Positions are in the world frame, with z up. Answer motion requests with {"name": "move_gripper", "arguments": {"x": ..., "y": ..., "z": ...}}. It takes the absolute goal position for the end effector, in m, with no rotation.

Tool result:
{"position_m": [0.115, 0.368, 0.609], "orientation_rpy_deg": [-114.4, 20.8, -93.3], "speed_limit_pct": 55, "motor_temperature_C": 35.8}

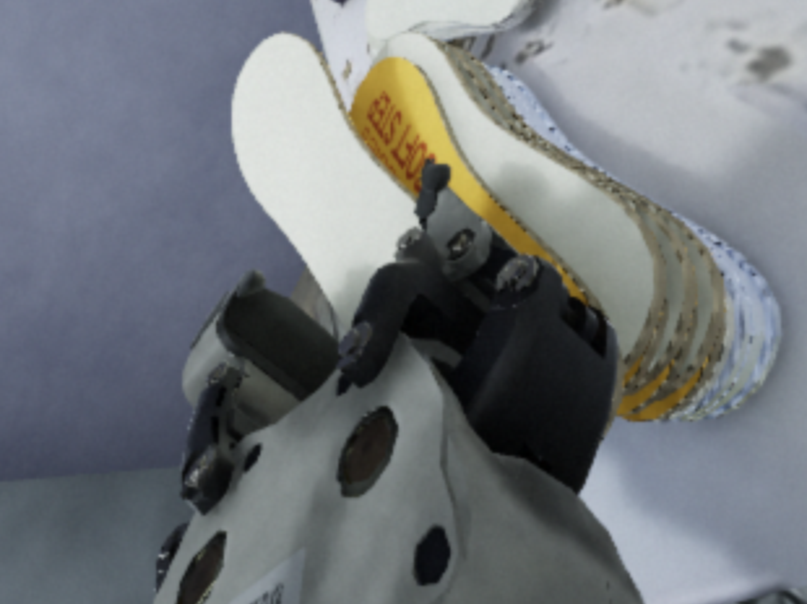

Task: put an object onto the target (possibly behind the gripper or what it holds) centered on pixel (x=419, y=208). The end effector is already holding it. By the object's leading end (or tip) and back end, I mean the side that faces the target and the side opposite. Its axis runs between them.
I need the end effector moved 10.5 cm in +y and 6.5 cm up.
{"name": "move_gripper", "arguments": {"x": 0.115, "y": 0.473, "z": 0.674}}
